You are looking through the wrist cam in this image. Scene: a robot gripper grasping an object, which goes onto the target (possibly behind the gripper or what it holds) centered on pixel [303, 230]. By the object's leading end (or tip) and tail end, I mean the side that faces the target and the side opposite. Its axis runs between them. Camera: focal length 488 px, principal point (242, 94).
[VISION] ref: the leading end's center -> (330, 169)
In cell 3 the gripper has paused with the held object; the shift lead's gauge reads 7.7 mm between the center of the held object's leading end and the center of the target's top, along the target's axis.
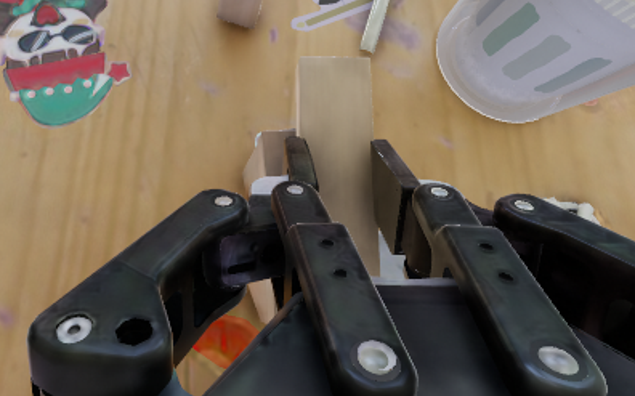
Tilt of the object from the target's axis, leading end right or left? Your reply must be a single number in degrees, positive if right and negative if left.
+7
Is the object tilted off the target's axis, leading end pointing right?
yes
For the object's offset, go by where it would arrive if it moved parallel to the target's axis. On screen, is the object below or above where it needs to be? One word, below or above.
above
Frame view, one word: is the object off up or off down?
up
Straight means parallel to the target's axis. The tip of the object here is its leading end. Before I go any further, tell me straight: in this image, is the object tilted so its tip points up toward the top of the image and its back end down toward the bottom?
Yes
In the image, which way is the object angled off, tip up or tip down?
Tip up
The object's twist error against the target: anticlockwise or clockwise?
The twist error is clockwise.
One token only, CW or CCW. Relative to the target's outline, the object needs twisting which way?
CCW
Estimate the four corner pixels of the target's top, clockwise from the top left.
(261, 129), (325, 128), (351, 347), (276, 353)
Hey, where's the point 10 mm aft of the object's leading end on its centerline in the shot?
(335, 165)
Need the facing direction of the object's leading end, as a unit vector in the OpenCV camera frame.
[0.01, 0.26, 0.96]
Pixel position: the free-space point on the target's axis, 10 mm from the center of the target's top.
(309, 227)
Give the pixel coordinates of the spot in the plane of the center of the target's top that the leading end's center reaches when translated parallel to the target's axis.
(325, 174)
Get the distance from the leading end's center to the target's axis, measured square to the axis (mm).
22.8 mm
